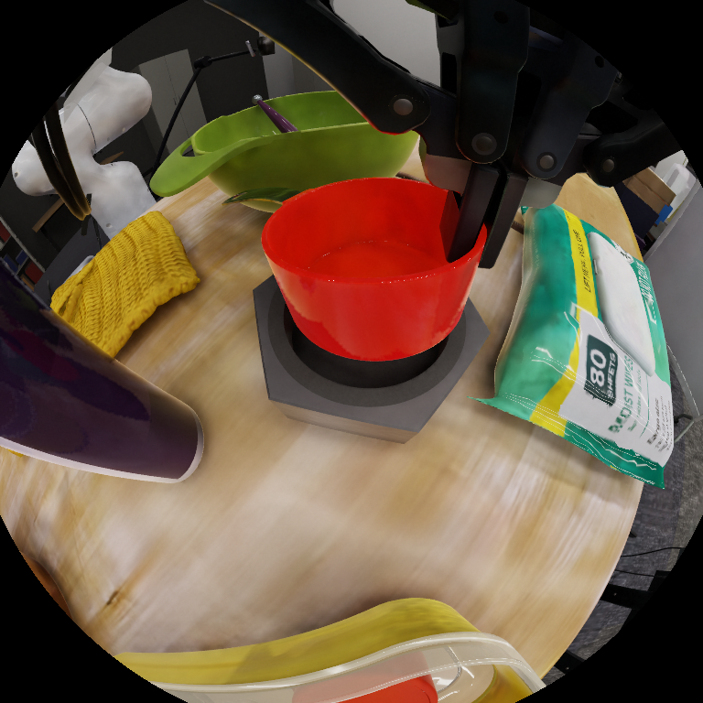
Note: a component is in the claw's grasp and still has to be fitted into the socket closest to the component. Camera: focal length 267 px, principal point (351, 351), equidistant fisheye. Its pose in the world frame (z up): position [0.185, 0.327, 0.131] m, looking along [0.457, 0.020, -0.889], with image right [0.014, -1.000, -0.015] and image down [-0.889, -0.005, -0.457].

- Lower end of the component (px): (376, 289)
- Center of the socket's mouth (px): (368, 306)
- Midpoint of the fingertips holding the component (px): (465, 244)
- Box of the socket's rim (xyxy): [284, 250, 451, 388]
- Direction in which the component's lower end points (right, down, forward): [0.10, 0.57, 0.82]
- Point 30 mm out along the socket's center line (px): (370, 258)
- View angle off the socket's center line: 37°
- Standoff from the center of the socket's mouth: 14.3 mm
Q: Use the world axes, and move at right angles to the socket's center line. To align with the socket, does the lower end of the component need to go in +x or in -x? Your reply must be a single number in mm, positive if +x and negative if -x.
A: 1.9
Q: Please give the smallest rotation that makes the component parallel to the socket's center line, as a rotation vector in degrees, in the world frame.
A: [5, -7, 0]
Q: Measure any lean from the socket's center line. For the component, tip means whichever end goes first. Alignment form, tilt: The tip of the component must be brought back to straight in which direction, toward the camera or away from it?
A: The tip must be brought back 7° away from the camera.
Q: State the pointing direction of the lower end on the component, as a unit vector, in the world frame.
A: [-0.13, -0.09, -0.99]
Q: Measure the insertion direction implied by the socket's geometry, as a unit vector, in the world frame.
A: [0.00, 0.00, -1.00]
